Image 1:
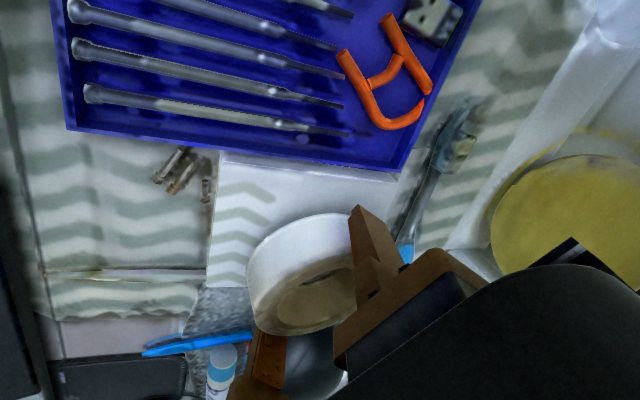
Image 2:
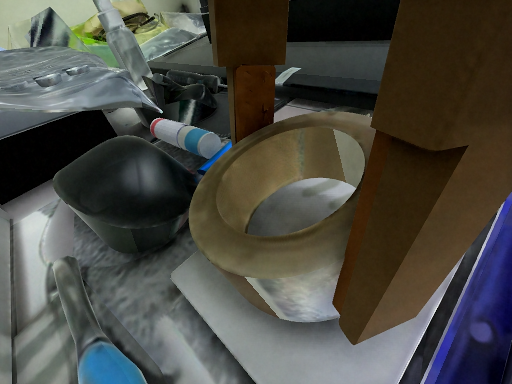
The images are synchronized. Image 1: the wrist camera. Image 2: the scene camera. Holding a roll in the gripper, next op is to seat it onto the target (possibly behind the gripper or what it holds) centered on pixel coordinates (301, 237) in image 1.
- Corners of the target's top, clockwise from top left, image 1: (219,160), (401,183), (353,285), (204,288)
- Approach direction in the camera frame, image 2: [0.22, 0.73, 0.64]
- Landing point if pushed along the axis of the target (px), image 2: (308,246)
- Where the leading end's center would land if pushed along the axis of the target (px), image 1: (303,240)
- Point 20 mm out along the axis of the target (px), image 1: (312,270)
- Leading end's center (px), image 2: (304,222)
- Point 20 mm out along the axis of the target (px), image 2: (311,200)
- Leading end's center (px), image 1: (309,258)
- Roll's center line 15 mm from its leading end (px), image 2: (288,184)
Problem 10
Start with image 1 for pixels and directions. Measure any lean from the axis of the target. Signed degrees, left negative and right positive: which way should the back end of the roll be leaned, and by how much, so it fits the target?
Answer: -3°
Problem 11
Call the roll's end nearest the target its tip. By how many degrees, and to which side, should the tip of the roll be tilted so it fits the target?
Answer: 3° to the right
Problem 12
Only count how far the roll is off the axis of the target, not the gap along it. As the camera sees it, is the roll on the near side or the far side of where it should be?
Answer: the far side
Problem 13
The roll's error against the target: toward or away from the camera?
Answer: Away
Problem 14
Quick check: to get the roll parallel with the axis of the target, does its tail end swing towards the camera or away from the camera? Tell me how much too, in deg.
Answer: Towards, 10°
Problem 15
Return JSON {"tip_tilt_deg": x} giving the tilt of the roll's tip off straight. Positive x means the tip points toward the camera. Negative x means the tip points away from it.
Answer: {"tip_tilt_deg": 10}
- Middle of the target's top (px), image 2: (317,246)
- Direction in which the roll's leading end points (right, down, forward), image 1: [-0.33, -0.66, 0.67]
